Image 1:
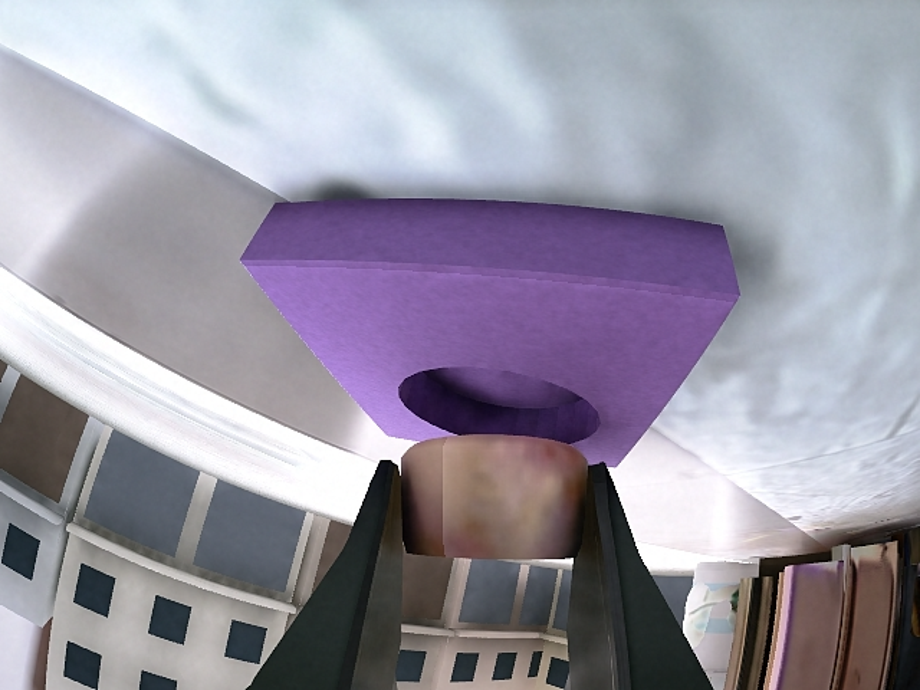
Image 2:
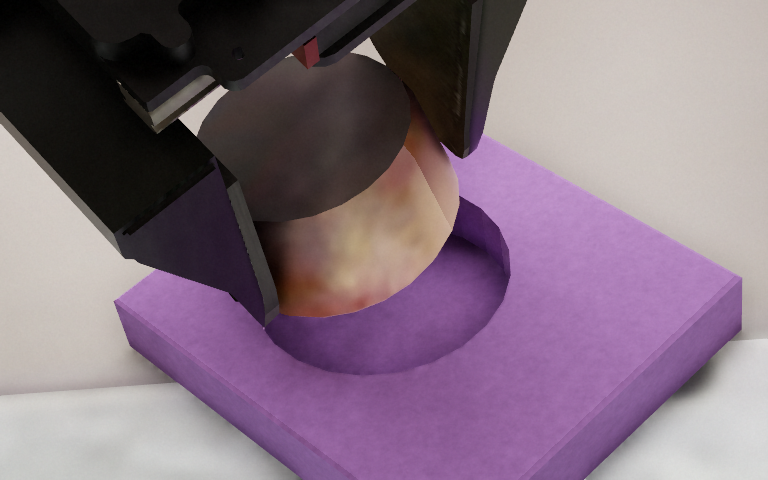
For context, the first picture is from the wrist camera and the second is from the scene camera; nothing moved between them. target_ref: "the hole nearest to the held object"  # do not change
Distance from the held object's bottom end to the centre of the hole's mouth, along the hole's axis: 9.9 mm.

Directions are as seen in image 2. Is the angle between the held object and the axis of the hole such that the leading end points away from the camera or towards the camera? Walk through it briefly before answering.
If it were straight, the held object would be seen about 46° from end-on
It's seen about 43° from end-on
Its rear end leans 46 - 43 = 3° towards the camera, so its leading end points away from the camera
=> away
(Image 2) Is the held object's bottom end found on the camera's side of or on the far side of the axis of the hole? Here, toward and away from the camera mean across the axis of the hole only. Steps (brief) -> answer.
Image 2: leading end at [340, 222], hole at [380, 274]
Image 1: leading end at [494, 458], hole at [497, 415]
Let g be the gap along the axis, d the offset away from image 2's camera, and s the offset to the right in image 2
s ≈ -6.4 mm
In image 2 it looks 12.9 mm out along the axis: 0.69 g + 0.72 d + 0.01 s = 12.9
In image 1 it looks 12.9 mm out along the axis: 0.94 g + 0.3 d - 0.17 s = 12.9
Solving: g = 9.8 mm, d = 8.6 mm
=> far side
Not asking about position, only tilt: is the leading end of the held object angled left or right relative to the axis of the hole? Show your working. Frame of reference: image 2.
Leading end at [340, 222]
30 mm back along its center line: [300, 132]
If it were straight, that would be at [318, 122]
The difference has a component of 19.6 px left
At about 4.77 px/mm, that's 19.6 / 4.77 = 4.1 mm
Its rear end leans asin(4.1 / 30) = 8° that way, so its leading end points right
=> right
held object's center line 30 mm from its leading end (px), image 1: [491, 558]
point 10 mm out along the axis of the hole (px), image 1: [491, 448]
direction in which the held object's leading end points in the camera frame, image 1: [0.05, -0.88, 0.47]
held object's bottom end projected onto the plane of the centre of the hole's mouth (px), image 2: [346, 253]
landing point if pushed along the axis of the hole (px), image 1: [500, 427]
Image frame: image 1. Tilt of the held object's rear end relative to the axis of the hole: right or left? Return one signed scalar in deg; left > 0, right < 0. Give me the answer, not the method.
-8
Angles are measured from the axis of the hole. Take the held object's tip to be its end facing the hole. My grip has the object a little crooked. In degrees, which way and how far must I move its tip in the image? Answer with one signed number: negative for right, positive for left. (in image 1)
-8°
